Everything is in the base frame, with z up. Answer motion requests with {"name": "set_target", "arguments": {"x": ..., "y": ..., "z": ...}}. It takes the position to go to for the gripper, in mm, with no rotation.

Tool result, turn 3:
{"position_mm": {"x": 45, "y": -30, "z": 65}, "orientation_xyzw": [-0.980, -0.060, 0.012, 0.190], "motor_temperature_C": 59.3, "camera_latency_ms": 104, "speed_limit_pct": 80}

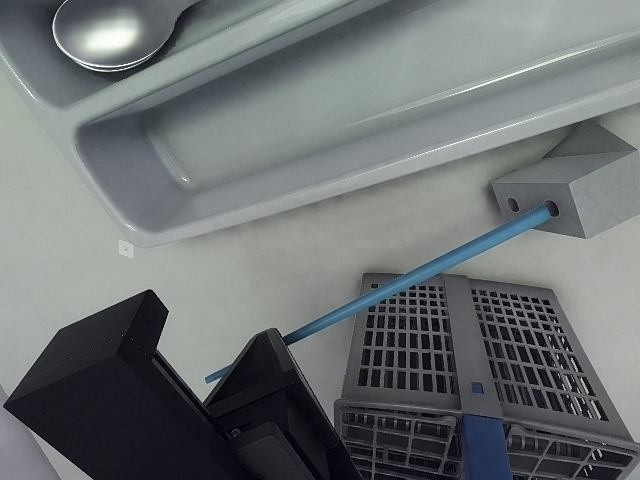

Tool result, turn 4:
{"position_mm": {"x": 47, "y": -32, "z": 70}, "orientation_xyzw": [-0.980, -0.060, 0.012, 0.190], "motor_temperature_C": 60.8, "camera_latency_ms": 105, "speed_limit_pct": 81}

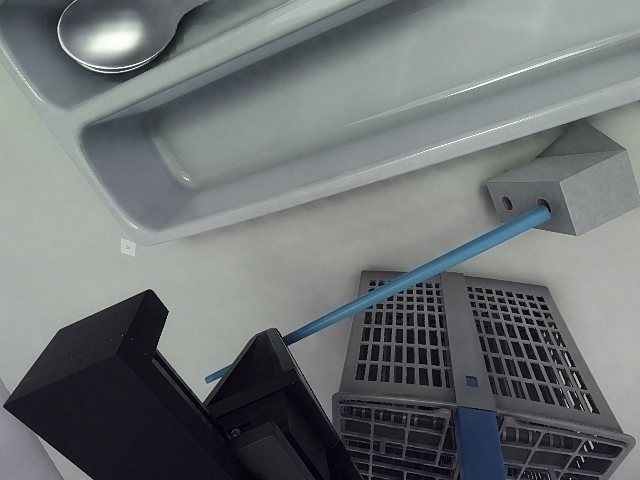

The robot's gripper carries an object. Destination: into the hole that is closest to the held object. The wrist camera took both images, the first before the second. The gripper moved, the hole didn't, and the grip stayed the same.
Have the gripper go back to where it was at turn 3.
{"name": "set_target", "arguments": {"x": 45, "y": -30, "z": 65}}
